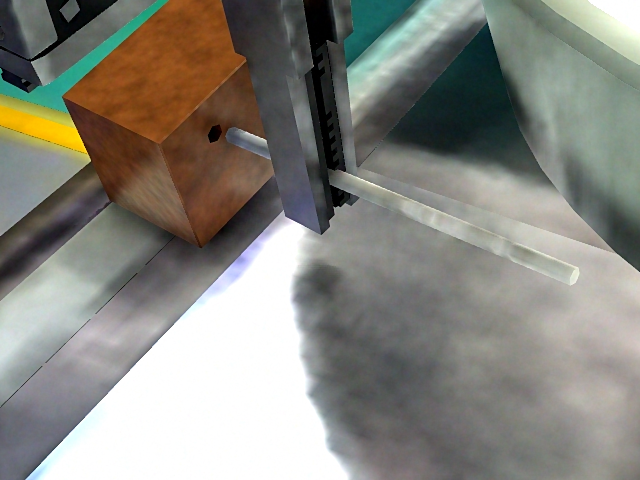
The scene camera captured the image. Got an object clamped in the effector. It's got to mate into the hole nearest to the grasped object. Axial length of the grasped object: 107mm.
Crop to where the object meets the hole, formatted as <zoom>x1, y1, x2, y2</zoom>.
<zoom>170, 90, 270, 190</zoom>
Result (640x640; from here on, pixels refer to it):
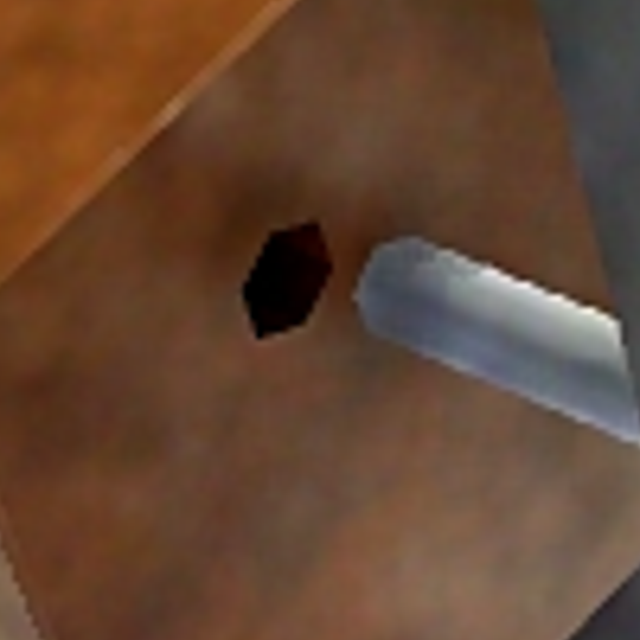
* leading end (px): (390,284)
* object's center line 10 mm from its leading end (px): (564,356)
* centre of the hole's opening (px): (287,279)
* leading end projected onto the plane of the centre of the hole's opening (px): (385,281)

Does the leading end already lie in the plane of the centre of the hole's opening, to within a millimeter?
yes

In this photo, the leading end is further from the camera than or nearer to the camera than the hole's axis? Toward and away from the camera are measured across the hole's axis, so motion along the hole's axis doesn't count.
further

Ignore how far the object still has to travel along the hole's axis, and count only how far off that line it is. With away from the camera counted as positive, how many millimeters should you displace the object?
-6.2 mm

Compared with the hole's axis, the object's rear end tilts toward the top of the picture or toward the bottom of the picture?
up

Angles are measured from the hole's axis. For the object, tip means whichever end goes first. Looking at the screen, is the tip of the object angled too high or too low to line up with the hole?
Too low
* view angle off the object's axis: 51 degrees
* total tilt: 3 degrees
